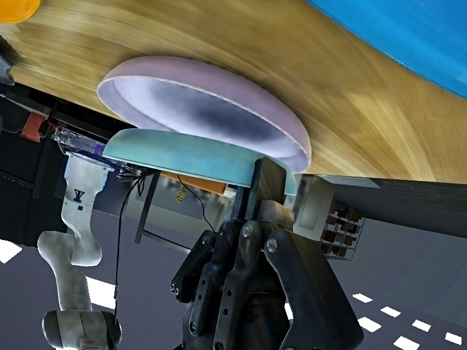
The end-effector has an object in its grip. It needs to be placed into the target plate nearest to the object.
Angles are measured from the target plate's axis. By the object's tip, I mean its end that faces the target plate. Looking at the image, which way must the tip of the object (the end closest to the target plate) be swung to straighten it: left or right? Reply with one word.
right
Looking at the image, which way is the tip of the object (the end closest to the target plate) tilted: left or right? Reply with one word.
left
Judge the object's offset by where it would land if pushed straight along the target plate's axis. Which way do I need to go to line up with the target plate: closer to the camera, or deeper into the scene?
Deeper into the scene.
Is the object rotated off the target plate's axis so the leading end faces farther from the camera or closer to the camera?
Closer
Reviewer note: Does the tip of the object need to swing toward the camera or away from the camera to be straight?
The tip needs to swing 2° away from the camera.
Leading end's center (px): (204, 152)
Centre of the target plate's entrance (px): (199, 138)
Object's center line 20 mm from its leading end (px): (199, 172)
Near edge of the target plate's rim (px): (211, 94)
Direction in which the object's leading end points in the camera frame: [0.20, -0.98, 0.03]
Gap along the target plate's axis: 17.6 mm
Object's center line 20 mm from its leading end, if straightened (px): (197, 171)
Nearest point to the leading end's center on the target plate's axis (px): (193, 152)
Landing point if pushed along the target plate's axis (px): (210, 135)
